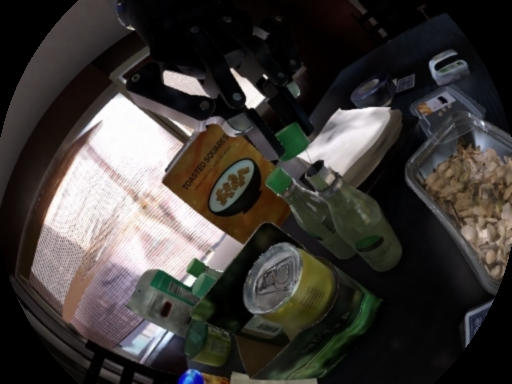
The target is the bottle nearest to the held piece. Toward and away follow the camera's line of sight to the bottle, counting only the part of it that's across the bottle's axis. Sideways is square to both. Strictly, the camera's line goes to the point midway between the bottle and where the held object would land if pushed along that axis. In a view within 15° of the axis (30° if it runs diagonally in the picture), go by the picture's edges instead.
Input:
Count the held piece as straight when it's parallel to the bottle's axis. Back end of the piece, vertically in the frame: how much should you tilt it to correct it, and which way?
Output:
11.9°, down
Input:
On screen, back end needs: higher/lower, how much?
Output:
Lower, 11.9°
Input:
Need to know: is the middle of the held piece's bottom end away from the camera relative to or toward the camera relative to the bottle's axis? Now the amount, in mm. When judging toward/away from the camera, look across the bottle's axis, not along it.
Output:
toward, 4.0 mm
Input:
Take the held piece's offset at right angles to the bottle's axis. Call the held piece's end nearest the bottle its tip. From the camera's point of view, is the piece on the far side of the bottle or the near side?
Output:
The near side
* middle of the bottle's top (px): [314, 168]
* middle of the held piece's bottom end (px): [295, 152]
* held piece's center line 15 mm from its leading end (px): [283, 134]
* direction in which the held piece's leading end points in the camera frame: [0.59, 0.76, 0.27]
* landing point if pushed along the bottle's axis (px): [314, 171]
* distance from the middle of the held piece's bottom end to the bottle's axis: 4.3 mm
